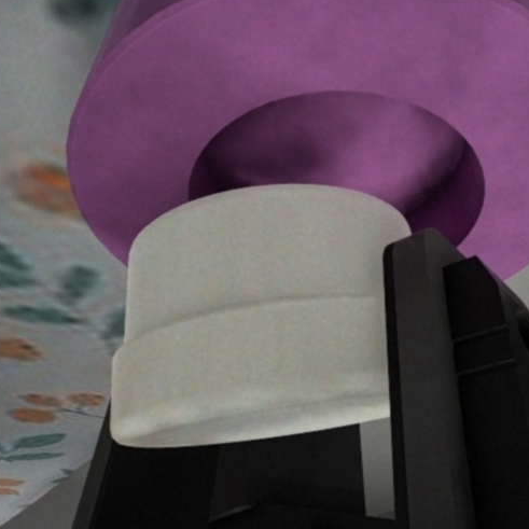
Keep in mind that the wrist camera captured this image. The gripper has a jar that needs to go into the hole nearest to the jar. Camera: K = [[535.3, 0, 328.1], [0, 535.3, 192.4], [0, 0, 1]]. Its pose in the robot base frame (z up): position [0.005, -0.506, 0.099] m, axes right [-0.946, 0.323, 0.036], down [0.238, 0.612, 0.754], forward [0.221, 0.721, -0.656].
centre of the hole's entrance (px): [337, 211]

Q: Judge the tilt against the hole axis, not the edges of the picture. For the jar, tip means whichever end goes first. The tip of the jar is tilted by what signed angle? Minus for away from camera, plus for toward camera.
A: +13.4°

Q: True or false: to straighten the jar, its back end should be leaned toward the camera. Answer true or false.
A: true

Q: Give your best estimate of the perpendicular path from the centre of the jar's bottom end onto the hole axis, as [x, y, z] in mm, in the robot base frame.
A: [-11.1, 4.8, 0.0]

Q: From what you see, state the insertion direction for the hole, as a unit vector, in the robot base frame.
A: [0.00, 0.00, -1.00]
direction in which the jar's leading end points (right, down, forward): [-0.14, -0.88, 0.46]

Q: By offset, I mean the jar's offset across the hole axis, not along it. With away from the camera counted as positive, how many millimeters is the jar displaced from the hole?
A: -0.7 mm
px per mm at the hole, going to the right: 5.0
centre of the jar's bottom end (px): [275, 248]

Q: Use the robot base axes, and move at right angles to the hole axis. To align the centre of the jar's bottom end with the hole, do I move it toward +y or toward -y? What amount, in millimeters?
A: 4.8 mm +y
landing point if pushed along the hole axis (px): [276, 210]

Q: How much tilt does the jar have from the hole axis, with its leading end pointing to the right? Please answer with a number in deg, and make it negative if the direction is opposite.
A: -6.4

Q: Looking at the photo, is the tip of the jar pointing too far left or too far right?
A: It's pointing too far left.
